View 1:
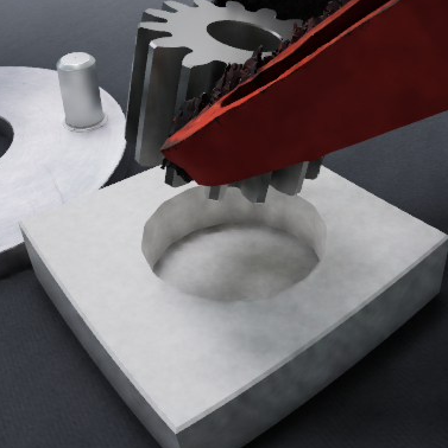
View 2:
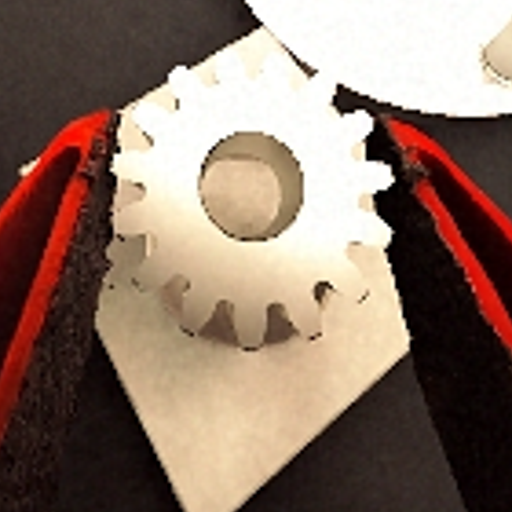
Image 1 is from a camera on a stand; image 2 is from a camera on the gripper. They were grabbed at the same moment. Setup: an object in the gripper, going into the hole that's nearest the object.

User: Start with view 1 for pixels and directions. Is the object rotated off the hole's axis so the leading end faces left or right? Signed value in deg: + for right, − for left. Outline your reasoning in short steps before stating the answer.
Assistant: Leading end at (223, 143)
20 mm back along its center line: (240, 59)
If it were straight, that would be at (218, 58)
The difference has a component of 22.1 px right
At about 5.02 px/mm, that's 22.1 / 5.02 = 4.4 mm
Its rear end leans asin(4.4 / 20) = 13° that way, so its leading end points left
Answer: -13
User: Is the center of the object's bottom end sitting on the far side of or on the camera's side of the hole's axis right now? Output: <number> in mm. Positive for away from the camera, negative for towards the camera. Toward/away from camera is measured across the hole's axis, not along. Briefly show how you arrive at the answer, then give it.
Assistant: View 1: leading end at (223, 143), hole at (233, 233)
View 2: leading end at (240, 194), hole at (244, 233)
Let g be the gap along the axis, d the offset away from view 1's camera, and s the offset to the right in view 1
s ≈ -0.8 mm
In view 1 it looks 19.4 mm out along the axis: 0.75 g + 0.66 d = 19.4
In view 2 it looks -2.6 mm across the axis (right is positive): 0.96 d + 0.29 s = -2.6
Solving: g = 28.0 mm, d = -2.5 mm
Answer: -2.5
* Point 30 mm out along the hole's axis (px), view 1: (226, 129)
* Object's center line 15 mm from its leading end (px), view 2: (246, 188)
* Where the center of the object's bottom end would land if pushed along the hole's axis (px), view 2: (233, 229)
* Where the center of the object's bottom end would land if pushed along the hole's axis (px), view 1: (231, 240)
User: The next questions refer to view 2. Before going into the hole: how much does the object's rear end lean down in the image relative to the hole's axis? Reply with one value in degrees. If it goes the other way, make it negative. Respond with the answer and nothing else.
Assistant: 13
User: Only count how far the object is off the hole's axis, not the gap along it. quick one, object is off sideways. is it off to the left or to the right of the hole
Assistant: to the left
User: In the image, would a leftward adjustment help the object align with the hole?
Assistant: No
